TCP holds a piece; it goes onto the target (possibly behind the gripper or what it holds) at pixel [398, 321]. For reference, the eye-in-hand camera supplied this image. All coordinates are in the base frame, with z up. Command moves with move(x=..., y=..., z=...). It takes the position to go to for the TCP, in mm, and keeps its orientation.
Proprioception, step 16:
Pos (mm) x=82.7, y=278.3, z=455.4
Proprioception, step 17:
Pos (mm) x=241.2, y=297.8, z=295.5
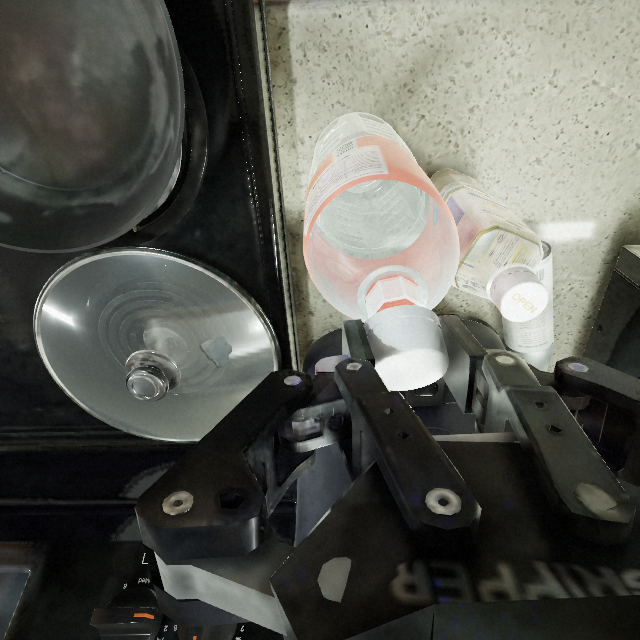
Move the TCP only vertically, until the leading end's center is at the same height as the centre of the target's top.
move(x=241.2, y=297.8, z=286.5)
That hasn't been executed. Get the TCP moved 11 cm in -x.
move(x=131.2, y=297.8, z=295.5)
